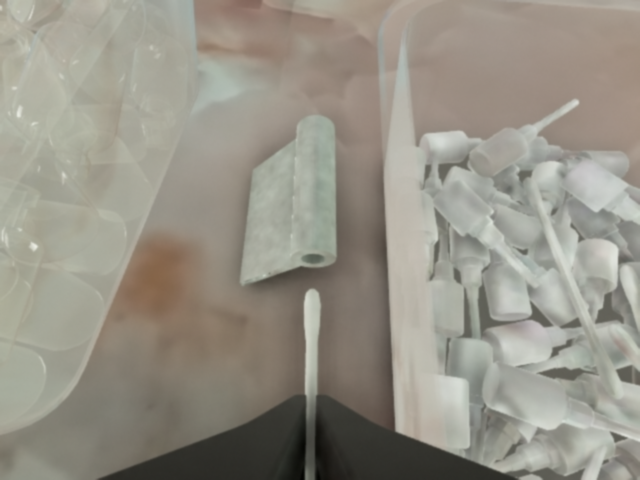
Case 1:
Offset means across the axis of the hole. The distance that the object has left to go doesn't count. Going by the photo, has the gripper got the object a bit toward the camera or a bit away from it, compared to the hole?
A bit toward the camera, 3.4 mm.

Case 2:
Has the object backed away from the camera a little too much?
No

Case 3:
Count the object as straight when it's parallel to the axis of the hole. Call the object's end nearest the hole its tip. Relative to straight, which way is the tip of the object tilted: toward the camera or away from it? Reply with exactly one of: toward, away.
toward

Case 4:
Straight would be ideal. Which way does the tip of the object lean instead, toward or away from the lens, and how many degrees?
Toward the lens, 8°

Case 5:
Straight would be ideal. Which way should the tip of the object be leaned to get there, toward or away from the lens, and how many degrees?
Away from the lens, 8°
